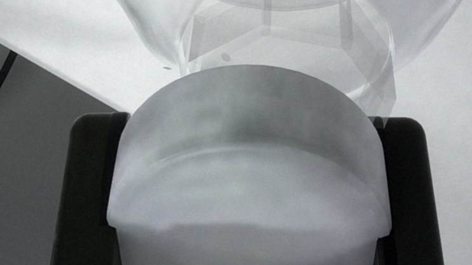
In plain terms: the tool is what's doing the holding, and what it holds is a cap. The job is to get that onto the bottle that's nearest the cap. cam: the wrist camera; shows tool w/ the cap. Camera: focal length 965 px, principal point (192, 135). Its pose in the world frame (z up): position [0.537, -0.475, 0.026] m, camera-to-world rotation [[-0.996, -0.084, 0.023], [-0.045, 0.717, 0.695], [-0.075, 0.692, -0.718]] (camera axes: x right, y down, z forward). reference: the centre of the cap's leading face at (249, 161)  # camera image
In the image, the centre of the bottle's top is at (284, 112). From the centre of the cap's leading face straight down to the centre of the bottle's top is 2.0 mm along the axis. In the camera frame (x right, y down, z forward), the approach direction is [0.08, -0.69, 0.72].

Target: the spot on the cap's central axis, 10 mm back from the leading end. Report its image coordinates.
(247, 229)

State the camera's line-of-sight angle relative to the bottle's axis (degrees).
42

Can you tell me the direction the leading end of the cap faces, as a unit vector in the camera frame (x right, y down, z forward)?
[0.06, -0.69, 0.72]

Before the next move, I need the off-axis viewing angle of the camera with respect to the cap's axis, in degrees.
46

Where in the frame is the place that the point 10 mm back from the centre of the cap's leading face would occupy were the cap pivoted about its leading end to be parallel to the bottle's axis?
(246, 229)

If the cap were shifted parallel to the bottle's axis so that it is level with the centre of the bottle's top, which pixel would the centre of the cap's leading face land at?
(250, 148)

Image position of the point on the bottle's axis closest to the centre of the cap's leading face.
(284, 125)

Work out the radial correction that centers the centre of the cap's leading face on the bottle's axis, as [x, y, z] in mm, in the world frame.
[-3.3, -5.9, 0.0]

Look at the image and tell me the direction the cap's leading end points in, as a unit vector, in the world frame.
[0.01, 0.00, -1.00]

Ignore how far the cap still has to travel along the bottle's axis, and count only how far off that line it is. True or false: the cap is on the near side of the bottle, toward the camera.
False

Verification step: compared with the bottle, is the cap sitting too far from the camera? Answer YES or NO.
YES

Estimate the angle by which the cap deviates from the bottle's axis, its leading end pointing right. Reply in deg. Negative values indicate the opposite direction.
-1

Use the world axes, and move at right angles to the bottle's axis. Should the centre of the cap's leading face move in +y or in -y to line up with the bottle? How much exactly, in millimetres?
5.9 mm -y

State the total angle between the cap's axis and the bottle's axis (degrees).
1
